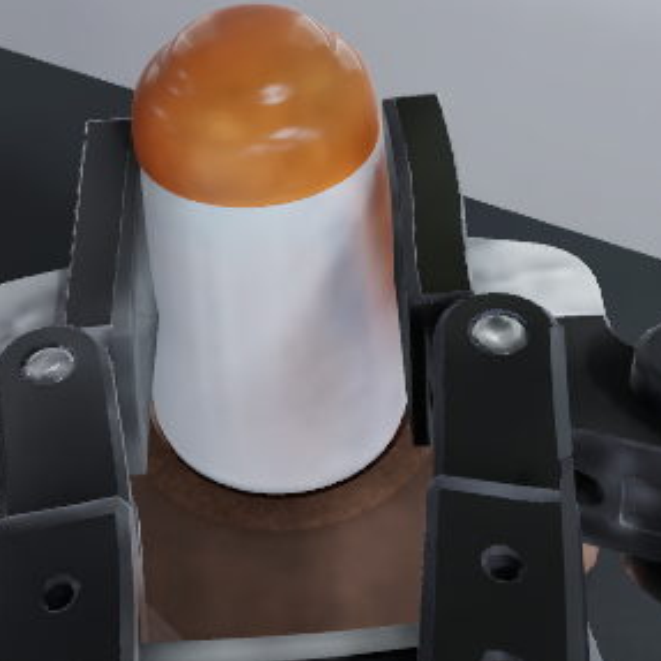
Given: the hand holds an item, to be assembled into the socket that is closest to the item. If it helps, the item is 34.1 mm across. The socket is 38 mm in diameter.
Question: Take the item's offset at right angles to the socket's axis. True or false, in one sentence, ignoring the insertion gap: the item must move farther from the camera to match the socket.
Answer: True, it must move farther from the camera.

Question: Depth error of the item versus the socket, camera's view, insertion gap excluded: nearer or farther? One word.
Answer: nearer

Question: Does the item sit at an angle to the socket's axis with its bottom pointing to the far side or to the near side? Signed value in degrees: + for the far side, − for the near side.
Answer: -10

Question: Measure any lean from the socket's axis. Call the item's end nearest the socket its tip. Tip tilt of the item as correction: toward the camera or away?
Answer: As correction, the tip should be tilted 10° away from the camera.
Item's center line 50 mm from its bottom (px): (253, 107)

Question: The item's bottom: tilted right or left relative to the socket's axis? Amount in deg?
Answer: 0°
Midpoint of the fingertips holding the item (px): (260, 168)
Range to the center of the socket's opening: 20.2 cm
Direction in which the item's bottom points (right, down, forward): [0.11, 0.80, 0.58]
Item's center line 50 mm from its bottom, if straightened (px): (260, 154)
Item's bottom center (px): (281, 407)
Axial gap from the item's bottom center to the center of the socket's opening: 4 mm
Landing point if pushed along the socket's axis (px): (283, 423)
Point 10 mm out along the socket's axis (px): (276, 337)
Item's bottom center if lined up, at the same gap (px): (278, 362)
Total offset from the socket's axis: 7 mm
